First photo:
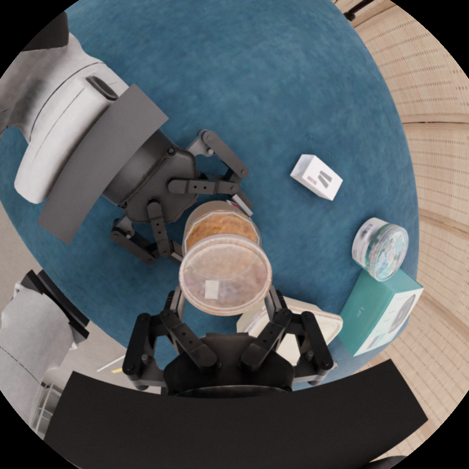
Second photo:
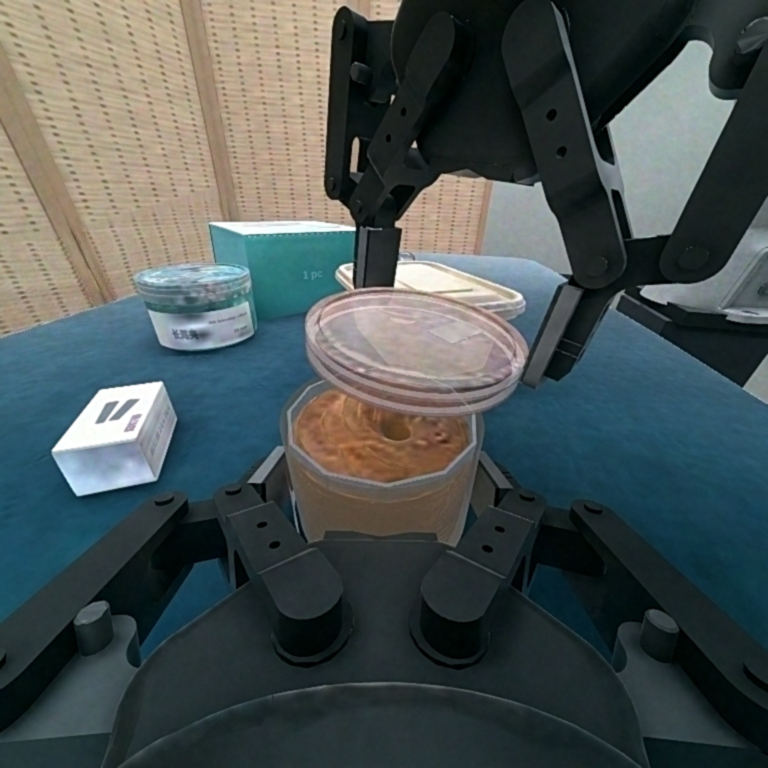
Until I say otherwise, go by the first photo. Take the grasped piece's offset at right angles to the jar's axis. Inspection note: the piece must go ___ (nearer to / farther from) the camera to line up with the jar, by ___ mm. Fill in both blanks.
Nearer to, 17 mm

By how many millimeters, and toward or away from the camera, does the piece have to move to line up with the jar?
17 mm toward the camera.

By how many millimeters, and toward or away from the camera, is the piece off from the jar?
17 mm away from the camera.

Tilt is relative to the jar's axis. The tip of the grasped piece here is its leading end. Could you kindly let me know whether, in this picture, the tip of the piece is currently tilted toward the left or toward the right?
The tip is tilted toward the right.

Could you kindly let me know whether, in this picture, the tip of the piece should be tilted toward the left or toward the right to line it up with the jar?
The tip should be tilted toward the left.

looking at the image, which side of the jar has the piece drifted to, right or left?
left
